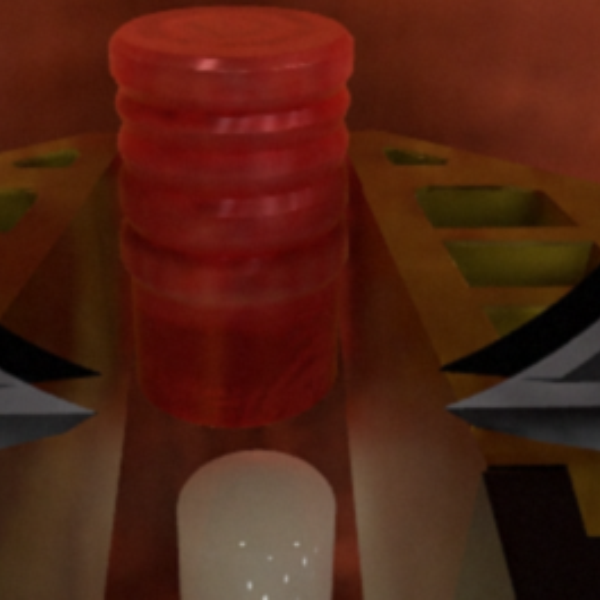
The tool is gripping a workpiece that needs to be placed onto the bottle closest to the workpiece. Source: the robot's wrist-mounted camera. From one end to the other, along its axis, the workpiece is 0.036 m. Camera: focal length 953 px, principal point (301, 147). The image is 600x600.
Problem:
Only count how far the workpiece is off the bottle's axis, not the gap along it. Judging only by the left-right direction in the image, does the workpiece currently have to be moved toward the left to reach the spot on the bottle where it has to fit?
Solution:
No
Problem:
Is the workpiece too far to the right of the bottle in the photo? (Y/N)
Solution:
N
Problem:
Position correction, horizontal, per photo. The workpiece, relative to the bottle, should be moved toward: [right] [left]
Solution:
Right
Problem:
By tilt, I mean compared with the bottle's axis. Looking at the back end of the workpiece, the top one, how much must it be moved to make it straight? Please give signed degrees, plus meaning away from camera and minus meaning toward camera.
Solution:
-3.8°
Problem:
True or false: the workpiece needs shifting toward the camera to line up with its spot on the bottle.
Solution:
False
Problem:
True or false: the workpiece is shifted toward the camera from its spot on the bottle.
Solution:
True
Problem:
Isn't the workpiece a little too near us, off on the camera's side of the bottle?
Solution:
Yes
